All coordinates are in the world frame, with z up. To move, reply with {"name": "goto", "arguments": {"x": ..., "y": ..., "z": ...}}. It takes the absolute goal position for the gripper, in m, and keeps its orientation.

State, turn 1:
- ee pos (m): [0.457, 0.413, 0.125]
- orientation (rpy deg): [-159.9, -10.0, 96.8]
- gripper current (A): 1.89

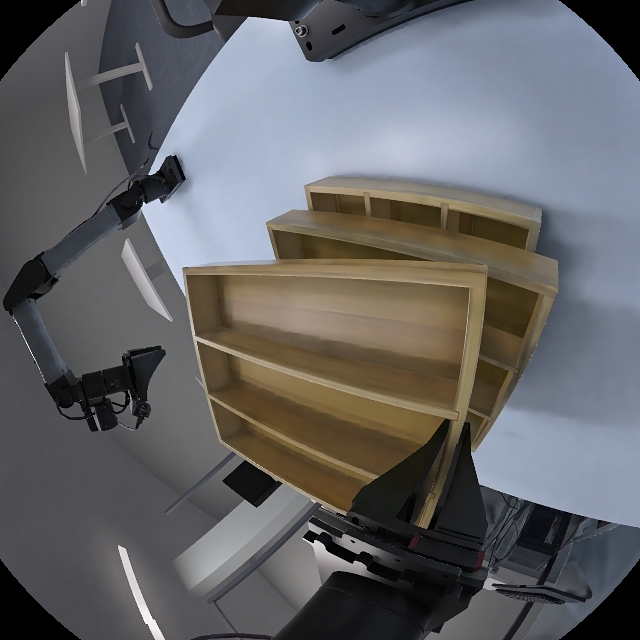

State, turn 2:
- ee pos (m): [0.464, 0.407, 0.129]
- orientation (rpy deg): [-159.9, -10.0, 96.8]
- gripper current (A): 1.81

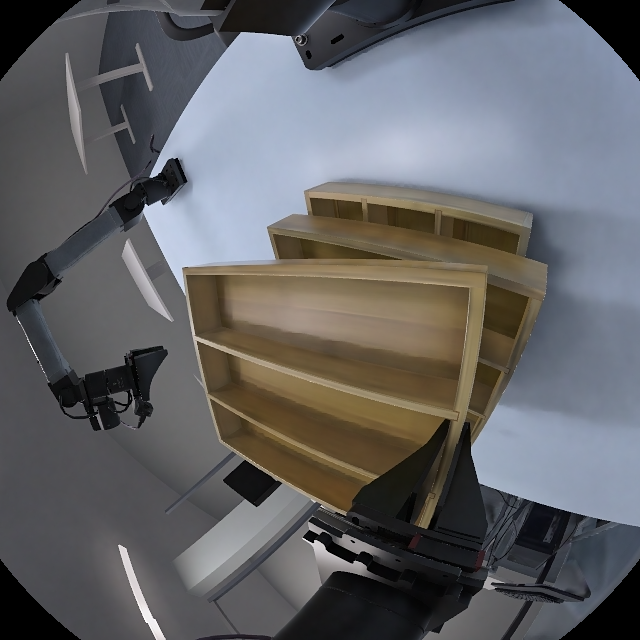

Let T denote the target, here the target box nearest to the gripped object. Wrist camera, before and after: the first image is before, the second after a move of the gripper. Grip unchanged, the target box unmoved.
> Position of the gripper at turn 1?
[0.457, 0.413, 0.125]

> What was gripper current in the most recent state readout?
1.81 A
